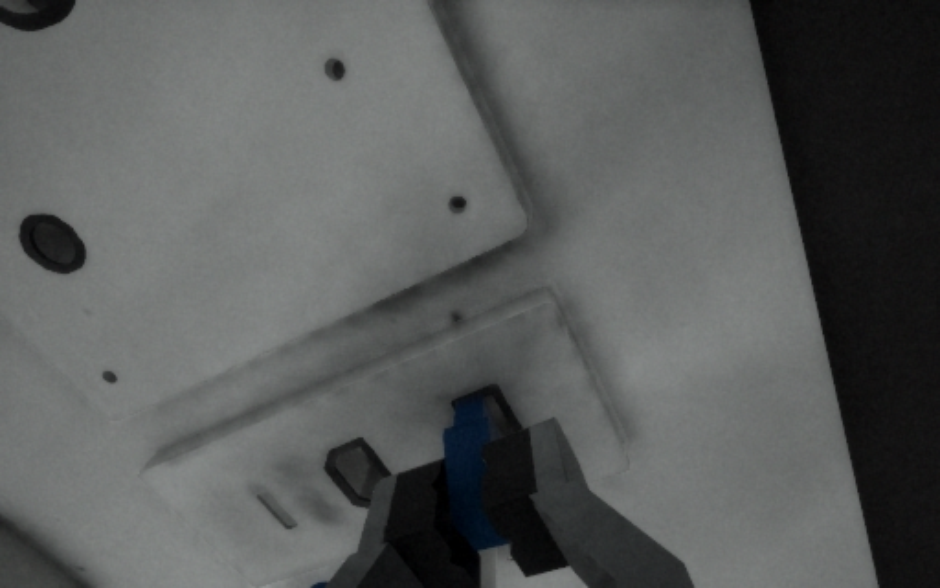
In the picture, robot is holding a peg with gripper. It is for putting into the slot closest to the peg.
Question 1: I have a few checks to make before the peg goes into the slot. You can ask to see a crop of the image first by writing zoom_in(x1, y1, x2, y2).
zoom_in(380, 338, 630, 588)
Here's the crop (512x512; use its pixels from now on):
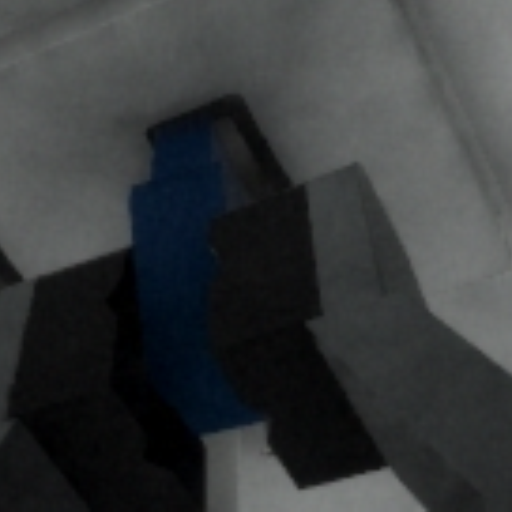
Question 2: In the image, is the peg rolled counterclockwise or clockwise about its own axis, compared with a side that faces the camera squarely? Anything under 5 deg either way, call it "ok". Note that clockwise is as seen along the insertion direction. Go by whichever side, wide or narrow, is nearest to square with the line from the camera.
counterclockwise
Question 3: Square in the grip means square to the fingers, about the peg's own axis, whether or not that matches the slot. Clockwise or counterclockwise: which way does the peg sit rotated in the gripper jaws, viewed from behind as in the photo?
Clockwise
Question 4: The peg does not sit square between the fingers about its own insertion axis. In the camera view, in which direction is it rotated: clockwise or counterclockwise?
Clockwise
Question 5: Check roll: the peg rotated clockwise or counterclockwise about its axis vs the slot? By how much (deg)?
clockwise, 6 deg
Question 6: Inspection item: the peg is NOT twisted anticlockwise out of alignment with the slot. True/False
True
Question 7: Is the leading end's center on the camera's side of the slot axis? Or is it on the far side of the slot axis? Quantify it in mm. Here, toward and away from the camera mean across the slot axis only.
camera's side, 2 mm
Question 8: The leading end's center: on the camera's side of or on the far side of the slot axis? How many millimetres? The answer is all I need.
camera's side, 2 mm
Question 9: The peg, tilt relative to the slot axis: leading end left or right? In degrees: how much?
left, 1 deg
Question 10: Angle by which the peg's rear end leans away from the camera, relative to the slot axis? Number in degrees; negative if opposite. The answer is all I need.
1
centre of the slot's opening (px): (236, 189)
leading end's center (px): (211, 182)
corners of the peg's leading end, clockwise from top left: (154, 128), (211, 112), (265, 232), (211, 246)
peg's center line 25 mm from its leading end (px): (213, 381)
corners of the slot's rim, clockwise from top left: (168, 137), (229, 114), (301, 238), (243, 258)
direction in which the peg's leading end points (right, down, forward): [0.02, -0.44, 0.90]
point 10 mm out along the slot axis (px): (237, 255)
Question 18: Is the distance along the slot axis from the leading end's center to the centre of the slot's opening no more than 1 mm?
yes
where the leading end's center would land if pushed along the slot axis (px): (211, 177)
